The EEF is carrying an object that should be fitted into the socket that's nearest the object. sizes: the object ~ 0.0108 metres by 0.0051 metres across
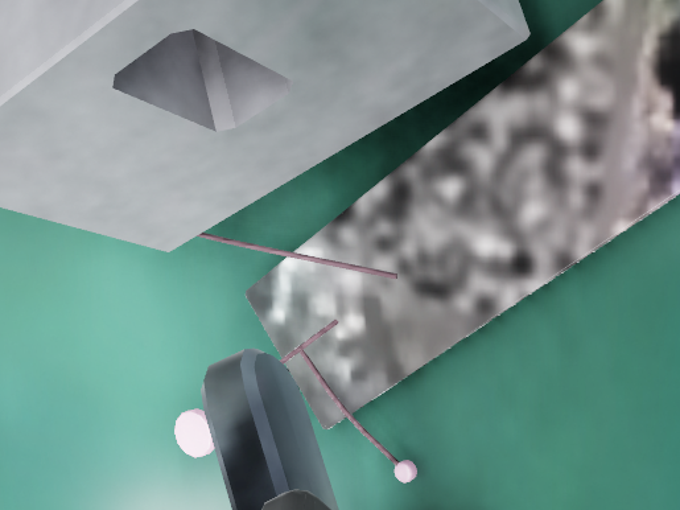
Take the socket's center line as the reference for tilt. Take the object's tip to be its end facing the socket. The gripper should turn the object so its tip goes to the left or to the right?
So the tip goes to the right.
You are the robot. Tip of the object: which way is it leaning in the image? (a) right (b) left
b
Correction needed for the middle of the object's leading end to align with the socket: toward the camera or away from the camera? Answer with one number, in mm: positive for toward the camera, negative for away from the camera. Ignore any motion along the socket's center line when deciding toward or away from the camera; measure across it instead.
0.0
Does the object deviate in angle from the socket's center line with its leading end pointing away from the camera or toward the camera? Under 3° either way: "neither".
neither
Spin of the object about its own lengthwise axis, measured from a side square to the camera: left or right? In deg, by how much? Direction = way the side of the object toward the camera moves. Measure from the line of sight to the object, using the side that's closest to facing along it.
Left, 23°
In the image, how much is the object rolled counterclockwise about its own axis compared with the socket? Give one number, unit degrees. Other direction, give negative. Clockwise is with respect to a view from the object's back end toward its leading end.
-14
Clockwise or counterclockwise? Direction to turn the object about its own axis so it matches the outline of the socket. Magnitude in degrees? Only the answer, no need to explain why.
Counterclockwise, 14°
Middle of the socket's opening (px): [206, 84]
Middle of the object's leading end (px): [241, 357]
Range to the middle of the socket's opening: 10.3 cm
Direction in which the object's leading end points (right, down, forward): [-0.32, -0.89, 0.31]
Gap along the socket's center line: 27.2 mm
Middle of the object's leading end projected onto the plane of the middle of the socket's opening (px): [180, 89]
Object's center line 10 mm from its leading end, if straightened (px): [266, 469]
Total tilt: 4°
